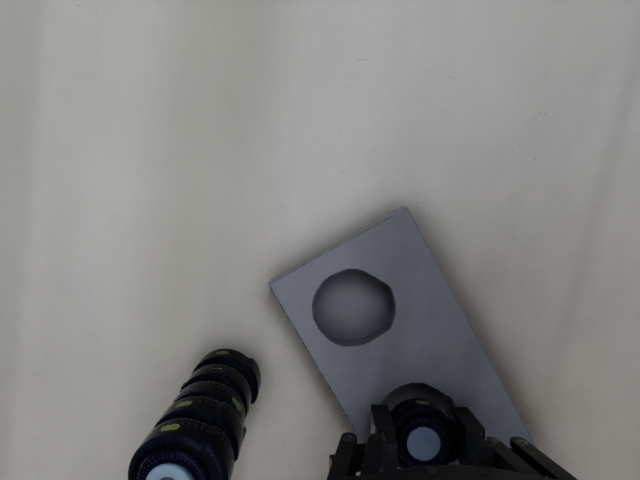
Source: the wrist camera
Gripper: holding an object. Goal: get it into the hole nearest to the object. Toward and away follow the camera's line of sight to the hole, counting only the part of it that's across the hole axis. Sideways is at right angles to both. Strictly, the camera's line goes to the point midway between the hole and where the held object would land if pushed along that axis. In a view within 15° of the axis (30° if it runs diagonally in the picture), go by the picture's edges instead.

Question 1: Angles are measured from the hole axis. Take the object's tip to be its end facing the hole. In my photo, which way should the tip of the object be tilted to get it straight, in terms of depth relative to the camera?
Toward the camera

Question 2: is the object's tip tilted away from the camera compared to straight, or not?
yes

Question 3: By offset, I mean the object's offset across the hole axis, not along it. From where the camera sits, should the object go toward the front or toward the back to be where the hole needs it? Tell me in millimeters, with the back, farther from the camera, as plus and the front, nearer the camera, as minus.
-3.2 mm
